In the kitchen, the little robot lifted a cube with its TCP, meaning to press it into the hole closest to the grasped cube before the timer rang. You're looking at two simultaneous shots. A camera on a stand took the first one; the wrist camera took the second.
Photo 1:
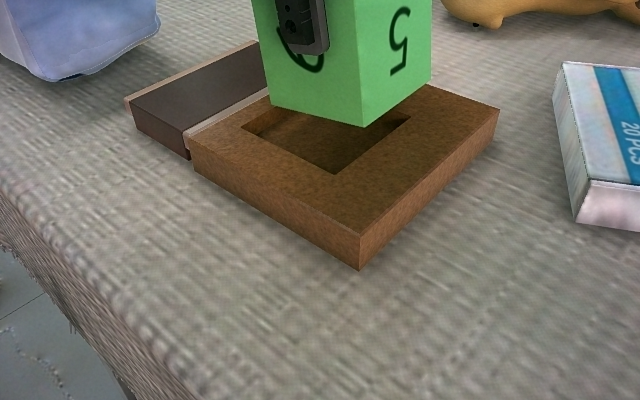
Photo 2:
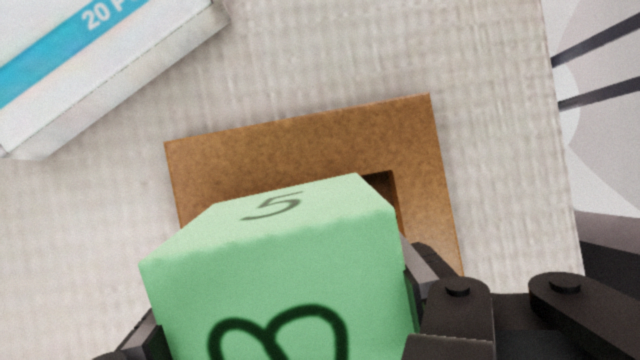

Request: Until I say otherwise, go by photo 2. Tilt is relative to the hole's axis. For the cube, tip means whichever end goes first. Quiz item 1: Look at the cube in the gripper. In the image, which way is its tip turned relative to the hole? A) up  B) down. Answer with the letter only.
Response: A

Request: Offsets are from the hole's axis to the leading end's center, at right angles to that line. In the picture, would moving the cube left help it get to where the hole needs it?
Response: No

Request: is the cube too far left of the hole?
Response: yes

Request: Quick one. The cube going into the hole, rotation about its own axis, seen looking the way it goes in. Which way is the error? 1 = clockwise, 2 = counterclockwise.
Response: 2

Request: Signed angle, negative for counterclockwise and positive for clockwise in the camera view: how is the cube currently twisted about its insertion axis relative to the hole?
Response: -2°
